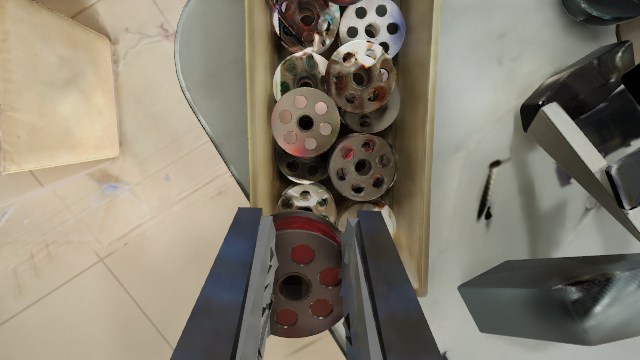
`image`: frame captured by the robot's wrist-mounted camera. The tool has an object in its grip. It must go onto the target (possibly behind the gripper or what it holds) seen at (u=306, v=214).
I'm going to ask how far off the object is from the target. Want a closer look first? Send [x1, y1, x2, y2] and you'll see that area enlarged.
[220, 110, 440, 330]
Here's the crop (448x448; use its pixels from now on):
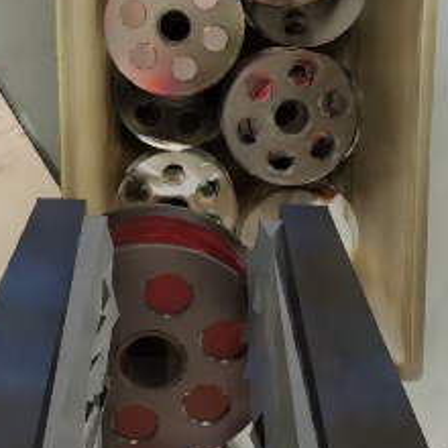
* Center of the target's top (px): (176, 212)
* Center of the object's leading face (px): (154, 305)
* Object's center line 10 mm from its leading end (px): (151, 356)
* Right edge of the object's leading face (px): (265, 304)
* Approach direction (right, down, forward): [-0.03, -0.17, 0.99]
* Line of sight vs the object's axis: 31°
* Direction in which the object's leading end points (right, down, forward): [-0.04, -0.30, 0.95]
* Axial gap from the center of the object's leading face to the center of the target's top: 62.4 mm
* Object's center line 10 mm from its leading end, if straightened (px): (150, 344)
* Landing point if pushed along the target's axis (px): (165, 184)
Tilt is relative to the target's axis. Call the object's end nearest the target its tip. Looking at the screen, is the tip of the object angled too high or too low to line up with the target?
Too high
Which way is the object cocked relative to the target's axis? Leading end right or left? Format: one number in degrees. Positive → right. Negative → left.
0
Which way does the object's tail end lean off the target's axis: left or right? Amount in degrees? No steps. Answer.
0°
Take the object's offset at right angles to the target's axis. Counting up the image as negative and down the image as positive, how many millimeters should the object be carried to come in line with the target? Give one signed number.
+5.9 mm
